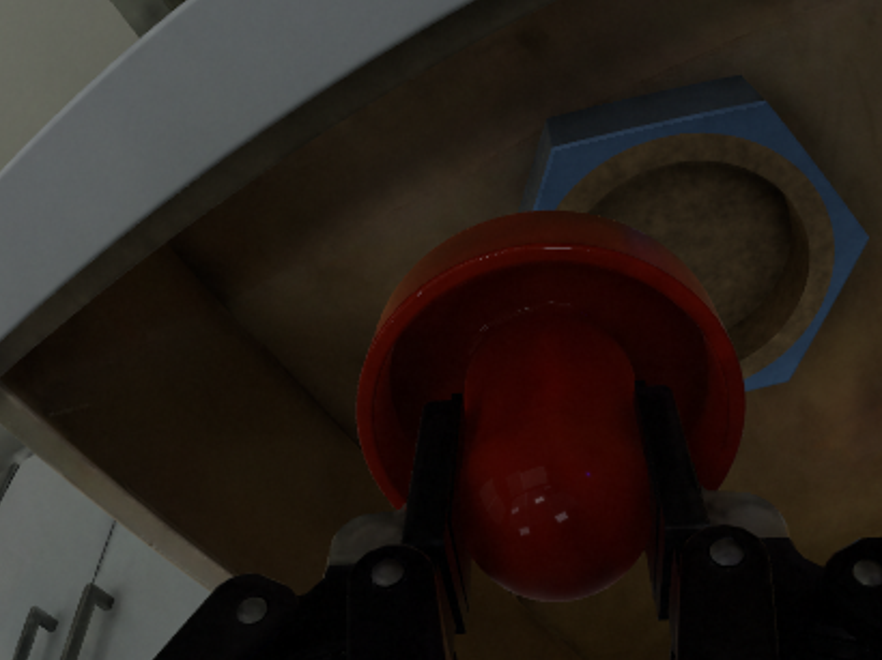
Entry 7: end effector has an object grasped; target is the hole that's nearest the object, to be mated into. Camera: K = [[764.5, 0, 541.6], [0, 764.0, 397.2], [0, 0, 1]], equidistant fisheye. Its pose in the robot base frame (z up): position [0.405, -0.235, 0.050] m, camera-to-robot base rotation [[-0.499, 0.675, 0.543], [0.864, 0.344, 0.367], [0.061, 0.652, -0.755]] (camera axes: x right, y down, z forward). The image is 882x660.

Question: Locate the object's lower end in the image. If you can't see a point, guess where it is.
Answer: (549, 379)

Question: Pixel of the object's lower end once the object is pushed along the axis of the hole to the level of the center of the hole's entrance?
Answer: (533, 235)

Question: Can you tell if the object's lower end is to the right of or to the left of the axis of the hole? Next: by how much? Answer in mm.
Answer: Left, 39.1 mm

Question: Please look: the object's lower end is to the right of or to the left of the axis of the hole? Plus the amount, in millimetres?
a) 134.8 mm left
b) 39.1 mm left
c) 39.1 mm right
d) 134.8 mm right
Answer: b

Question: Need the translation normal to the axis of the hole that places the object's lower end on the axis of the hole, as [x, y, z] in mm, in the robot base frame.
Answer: [-9.3, 46.8, 0.0]

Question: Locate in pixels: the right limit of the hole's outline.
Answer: (809, 248)

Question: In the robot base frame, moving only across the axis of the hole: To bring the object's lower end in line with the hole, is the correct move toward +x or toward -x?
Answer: -x

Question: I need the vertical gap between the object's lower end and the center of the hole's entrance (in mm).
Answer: 62.4 mm

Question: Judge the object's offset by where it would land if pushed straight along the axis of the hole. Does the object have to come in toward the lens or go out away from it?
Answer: out

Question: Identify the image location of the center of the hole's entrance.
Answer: (688, 278)

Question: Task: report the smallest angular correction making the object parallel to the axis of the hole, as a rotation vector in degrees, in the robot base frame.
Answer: [-7, 7, 0]

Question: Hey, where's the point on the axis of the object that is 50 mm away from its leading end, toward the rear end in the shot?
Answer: (557, 541)

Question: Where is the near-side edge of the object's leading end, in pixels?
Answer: (493, 216)

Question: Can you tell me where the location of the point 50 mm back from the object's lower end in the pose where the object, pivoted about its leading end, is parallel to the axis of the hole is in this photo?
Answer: (570, 574)

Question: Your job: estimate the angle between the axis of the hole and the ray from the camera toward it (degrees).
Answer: 35°

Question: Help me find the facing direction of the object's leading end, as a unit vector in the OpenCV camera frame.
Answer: [-0.02, -0.52, 0.85]

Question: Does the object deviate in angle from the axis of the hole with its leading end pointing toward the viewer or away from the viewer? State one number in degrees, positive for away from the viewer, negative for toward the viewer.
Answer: +10

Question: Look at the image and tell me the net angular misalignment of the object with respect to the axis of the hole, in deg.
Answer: 10°
